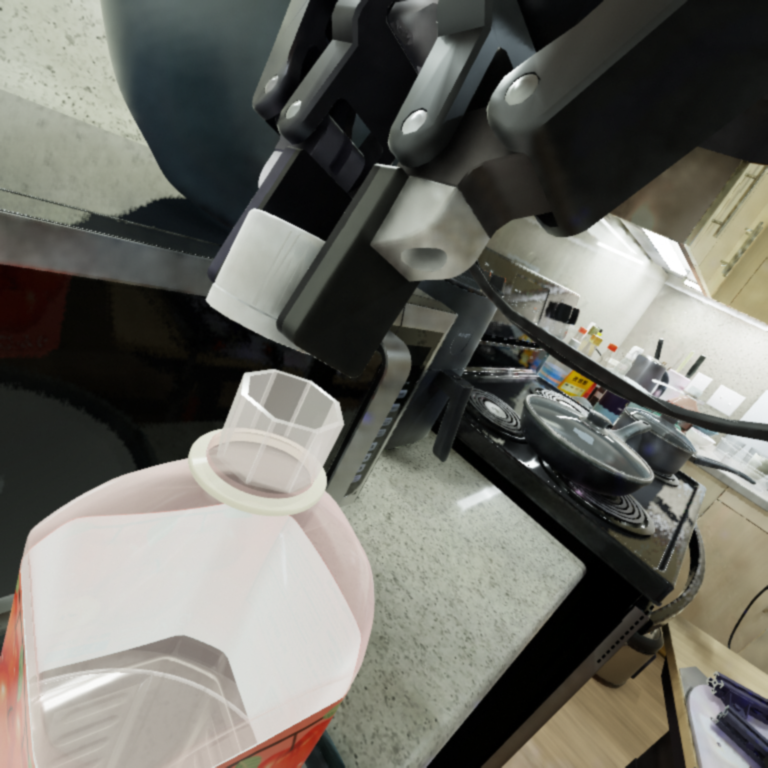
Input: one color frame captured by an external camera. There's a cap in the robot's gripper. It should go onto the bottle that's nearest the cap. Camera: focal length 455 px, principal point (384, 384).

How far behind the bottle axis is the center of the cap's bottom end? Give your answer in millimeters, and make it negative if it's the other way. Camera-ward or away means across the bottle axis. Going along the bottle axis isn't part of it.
8.3
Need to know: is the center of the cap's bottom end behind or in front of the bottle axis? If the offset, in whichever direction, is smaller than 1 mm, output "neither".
Behind
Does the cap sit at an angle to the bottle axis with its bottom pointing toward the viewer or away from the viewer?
Toward
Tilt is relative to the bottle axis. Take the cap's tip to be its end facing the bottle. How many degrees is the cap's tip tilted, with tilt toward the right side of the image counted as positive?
-2.4°
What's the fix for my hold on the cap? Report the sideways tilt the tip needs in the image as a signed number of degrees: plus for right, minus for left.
2.4°
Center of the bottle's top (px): (294, 398)
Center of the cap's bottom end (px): (273, 332)
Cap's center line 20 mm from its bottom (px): (310, 253)
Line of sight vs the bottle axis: 62.7°
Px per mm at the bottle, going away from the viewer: 2.0
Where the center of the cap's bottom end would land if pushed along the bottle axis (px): (259, 367)
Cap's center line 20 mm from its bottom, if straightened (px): (305, 252)
